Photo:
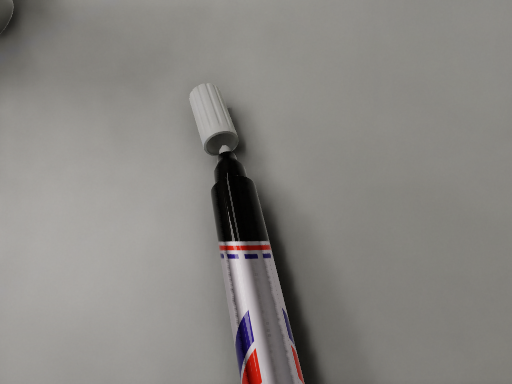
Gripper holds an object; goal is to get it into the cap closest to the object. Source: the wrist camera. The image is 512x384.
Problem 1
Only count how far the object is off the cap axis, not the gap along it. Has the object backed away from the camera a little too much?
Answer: No
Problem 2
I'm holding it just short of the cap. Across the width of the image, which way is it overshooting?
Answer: To the right.
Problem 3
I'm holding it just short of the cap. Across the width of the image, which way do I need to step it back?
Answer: To the left.
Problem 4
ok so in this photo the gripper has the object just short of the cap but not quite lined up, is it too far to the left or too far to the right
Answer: too far to the right
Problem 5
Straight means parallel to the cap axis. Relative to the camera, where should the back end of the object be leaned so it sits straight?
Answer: Away from the camera
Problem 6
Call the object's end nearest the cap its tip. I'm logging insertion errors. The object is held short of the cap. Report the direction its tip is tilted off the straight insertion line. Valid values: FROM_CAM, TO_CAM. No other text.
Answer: FROM_CAM
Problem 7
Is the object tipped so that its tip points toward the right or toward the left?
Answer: Its tip points toward the right.
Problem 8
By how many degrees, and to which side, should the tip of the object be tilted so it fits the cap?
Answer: 5° to the left
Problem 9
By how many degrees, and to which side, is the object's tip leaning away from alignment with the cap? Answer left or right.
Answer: 5 degrees, right
